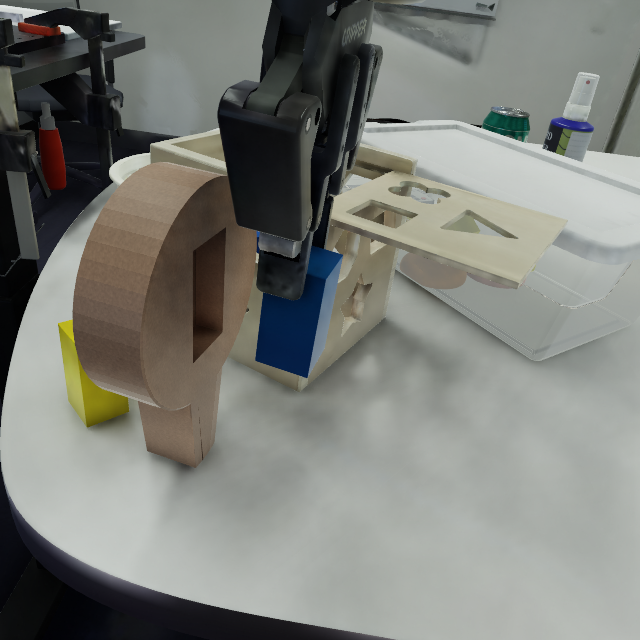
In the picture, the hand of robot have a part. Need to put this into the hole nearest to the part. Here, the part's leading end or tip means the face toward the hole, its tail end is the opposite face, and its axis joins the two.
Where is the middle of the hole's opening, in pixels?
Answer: (209, 295)

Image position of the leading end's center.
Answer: (271, 300)

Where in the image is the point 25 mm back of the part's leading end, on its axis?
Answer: (317, 315)

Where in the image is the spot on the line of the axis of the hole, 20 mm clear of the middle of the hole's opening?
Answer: (245, 306)

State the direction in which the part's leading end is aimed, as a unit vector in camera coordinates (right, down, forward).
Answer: [-0.94, -0.30, 0.18]

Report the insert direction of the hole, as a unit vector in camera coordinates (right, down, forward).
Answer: [-0.94, -0.26, 0.21]

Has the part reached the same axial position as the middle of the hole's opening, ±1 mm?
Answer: no

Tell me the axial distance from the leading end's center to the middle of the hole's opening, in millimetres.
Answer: 28.3 mm

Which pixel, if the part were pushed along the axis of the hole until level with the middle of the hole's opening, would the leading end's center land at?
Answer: (221, 287)

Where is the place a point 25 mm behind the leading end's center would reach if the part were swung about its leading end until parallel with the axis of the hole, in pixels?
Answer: (317, 313)

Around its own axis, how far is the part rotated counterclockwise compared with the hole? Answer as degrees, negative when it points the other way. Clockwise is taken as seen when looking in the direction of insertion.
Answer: 1.2

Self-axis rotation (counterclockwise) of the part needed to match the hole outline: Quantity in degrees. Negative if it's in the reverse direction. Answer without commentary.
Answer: -1.2

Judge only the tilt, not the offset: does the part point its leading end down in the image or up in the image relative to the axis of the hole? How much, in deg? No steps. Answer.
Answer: up, 2.2 degrees

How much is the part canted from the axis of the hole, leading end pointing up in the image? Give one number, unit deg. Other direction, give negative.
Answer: 2.2

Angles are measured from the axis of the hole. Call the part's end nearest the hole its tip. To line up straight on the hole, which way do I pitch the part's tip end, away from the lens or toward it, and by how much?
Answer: Away from the lens, 1.7°

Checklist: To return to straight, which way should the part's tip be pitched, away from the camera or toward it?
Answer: The tip should be pitched 1.7° away from the camera.

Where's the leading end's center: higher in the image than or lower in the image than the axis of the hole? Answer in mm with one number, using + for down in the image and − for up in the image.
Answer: -6.0

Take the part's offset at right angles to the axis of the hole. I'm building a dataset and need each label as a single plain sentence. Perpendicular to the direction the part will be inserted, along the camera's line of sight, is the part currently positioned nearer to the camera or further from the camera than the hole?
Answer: It is positioned further from the camera.

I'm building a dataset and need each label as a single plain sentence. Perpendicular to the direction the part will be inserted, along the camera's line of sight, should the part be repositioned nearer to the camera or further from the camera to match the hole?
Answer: It should be repositioned nearer to the camera.

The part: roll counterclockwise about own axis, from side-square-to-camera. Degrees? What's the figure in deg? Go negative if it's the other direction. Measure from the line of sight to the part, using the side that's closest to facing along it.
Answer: 33.1
